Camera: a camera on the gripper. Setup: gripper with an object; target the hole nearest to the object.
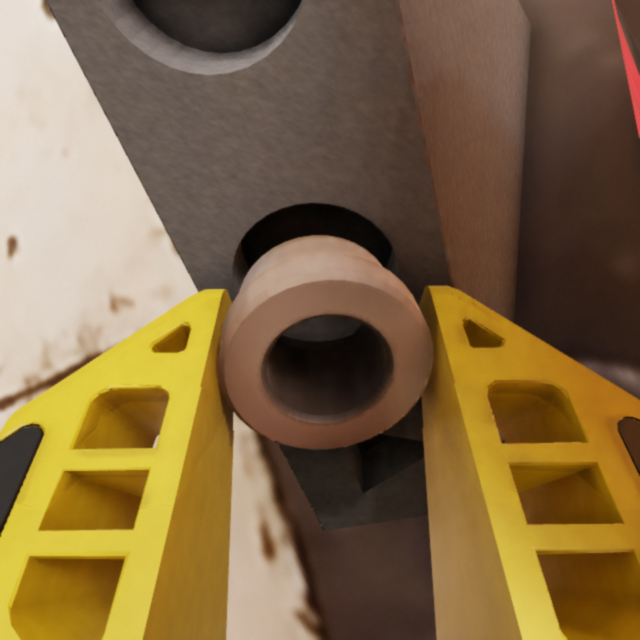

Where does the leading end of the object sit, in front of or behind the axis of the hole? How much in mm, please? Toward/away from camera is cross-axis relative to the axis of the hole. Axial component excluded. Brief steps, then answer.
Leading end at (315, 305), hole at (315, 278)
Gap along the axis ≈ 6.5 mm
Pushed straight in, it lands at (316, 285)
Its miss has a component of 7.4 px away from the viewer
Scale that way ≈ 4.15 px/mm
Offset = 7.4 / 4.15 = 1.8 mm
So: 1.8 mm behind
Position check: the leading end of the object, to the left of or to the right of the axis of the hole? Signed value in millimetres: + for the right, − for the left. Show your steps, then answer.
Leading end at (315, 305), hole at (315, 278)
Gap along the axis ≈ 6.5 mm
Pushed straight in, it lands at (316, 285)
Its miss has a component of 1.3 px to the right
Scale that way ≈ 5.03 px/mm
Offset = 1.3 / 5.03 = 0.3 mm
So: 0.3
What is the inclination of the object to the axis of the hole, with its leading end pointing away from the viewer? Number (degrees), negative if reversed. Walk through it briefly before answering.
Leading end at (315, 305)
20 mm back along its center line: (326, 364)
If it were straight, that would be at (312, 378)
The difference has a component of 12.5 px toward the viewer
At about 4.48 px/mm, that's 12.5 / 4.48 = 2.8 mm
Its tail end leans asin(2.8 / 20) = 8° that way, so its leading end points away from the viewer
So: 8
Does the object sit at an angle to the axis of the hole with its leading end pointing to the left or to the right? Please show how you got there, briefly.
Leading end at (315, 305)
20 mm back along its center line: (326, 364)
If it were straight, that would be at (312, 378)
The difference has a component of 13.1 px to the right
At about 6.14 px/mm, that's 13.1 / 6.14 = 2.1 mm
Its tail end leans asin(2.1 / 20) = 6° that way, so its leading end points to the left
So: left
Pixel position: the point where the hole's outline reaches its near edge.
(318, 203)
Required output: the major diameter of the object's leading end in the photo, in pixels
155
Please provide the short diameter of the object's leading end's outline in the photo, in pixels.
135
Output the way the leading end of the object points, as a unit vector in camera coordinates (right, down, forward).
[-0.10, -0.50, 0.86]
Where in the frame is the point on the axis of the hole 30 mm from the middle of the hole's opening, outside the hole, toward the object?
(311, 385)
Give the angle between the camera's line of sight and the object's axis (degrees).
29
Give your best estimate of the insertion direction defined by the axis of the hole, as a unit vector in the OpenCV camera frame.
[0.02, -0.62, 0.79]
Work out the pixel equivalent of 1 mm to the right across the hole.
5.0
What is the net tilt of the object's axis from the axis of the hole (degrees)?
10
